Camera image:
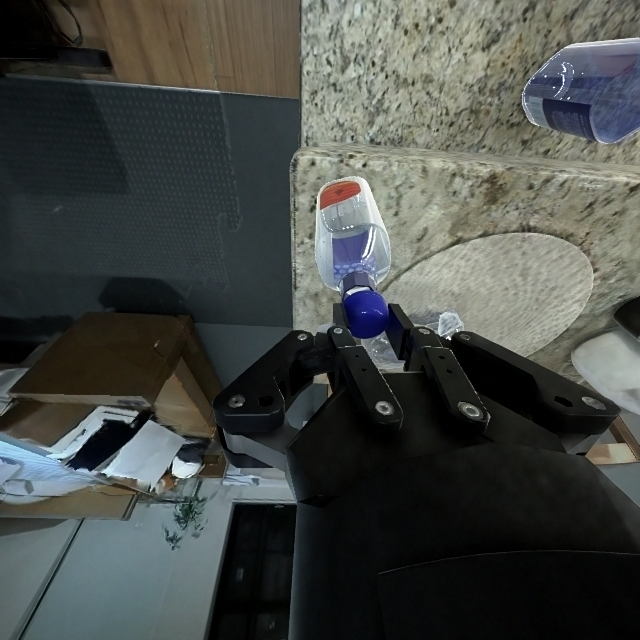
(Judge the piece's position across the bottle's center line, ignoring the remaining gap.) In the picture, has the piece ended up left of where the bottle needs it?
No
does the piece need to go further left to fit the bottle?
yes
